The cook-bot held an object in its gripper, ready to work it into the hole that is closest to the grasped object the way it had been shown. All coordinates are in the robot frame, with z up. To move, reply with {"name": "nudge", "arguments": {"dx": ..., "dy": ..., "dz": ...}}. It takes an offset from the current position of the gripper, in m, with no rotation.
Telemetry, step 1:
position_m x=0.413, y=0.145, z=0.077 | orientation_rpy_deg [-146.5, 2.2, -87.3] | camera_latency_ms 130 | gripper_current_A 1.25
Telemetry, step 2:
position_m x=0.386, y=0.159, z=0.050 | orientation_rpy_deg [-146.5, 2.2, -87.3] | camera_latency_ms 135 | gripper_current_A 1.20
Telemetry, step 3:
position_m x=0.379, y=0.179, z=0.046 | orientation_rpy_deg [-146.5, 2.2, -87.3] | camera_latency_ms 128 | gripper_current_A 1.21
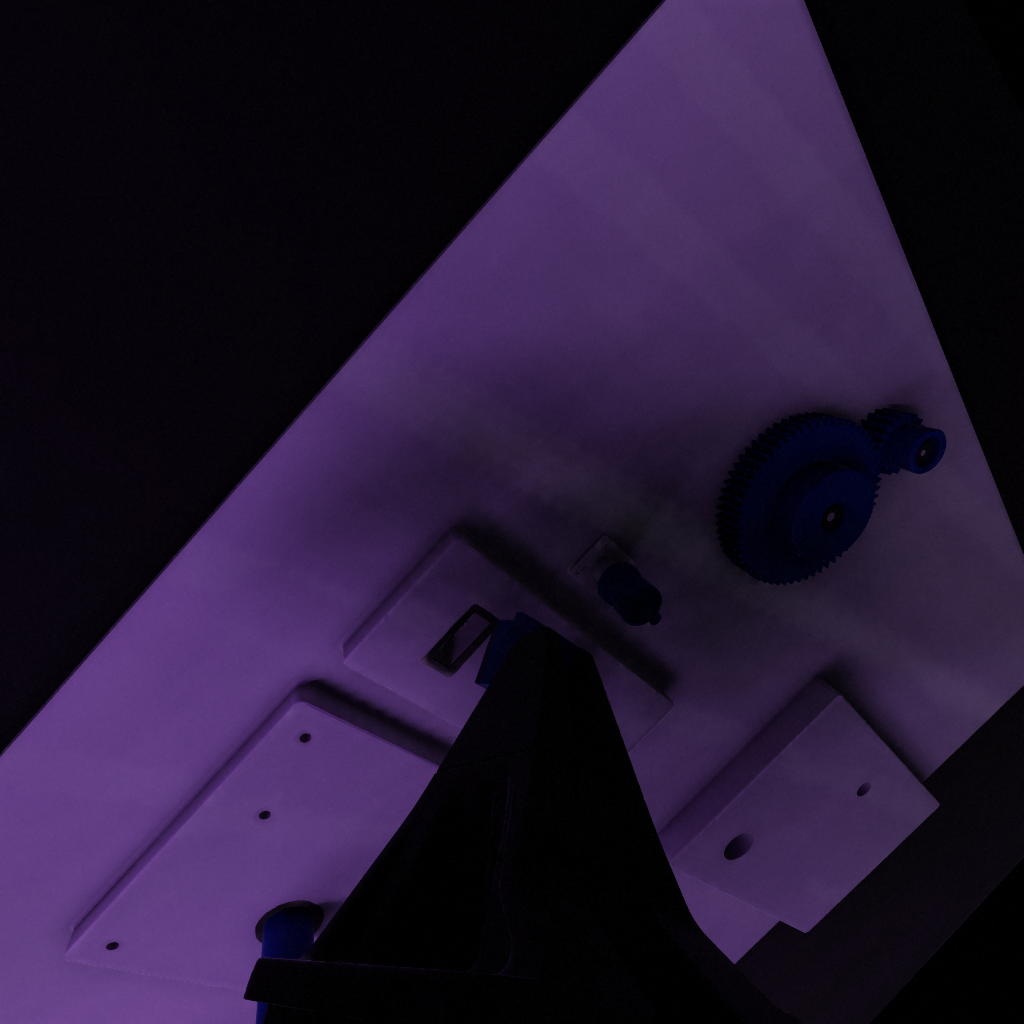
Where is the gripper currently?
x=0.379, y=0.179, z=0.046
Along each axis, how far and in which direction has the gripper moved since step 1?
x=-0.034, y=0.034, z=-0.031
